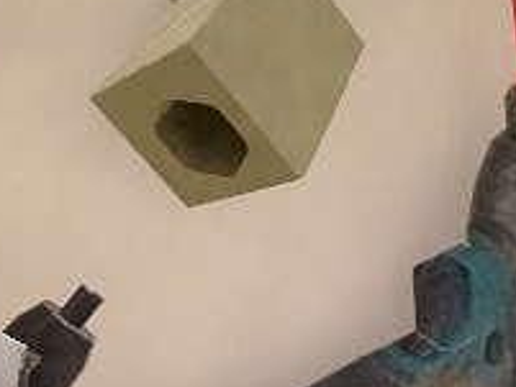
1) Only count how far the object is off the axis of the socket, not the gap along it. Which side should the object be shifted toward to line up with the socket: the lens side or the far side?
the lens side
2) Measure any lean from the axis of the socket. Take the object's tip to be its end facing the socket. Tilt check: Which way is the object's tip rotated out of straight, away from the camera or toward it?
The tip is rotated 28° toward the camera.
